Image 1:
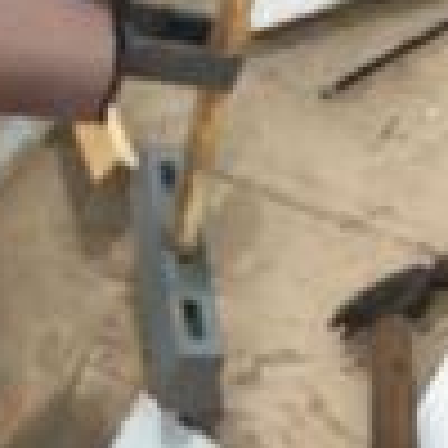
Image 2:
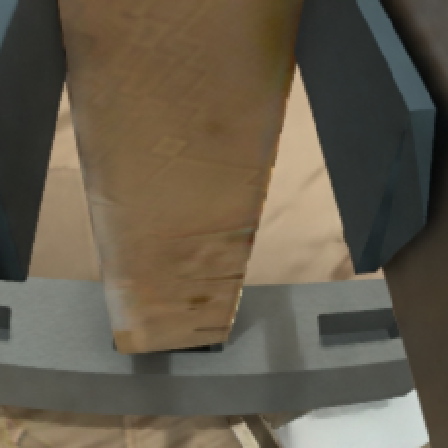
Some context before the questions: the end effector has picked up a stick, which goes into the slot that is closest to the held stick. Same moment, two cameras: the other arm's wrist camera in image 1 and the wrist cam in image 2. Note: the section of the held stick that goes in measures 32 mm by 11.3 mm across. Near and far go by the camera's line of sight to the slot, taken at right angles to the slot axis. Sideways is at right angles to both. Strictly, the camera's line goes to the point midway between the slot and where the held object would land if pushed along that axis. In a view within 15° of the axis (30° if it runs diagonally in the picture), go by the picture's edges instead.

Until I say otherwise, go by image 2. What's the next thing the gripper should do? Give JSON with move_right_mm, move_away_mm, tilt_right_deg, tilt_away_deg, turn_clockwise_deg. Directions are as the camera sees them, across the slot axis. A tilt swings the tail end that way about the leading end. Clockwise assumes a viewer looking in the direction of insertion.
{"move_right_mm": -0.8, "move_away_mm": 1.5, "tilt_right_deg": 4, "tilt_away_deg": 8, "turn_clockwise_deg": 7}

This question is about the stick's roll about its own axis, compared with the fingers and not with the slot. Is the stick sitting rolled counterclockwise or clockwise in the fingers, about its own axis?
Counterclockwise
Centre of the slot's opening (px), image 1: (179, 245)
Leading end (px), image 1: (180, 239)
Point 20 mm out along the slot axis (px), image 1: (188, 222)
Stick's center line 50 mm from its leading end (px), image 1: (193, 174)
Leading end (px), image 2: (171, 332)
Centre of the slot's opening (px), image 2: (167, 334)
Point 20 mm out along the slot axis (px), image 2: (174, 306)
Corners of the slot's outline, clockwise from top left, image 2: (113, 315), (220, 317), (223, 351), (111, 349)
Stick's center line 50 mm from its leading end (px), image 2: (172, 266)
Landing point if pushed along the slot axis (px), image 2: (169, 339)
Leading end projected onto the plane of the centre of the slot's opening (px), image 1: (177, 245)

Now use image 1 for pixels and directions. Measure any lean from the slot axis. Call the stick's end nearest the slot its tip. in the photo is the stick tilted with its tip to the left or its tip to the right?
right
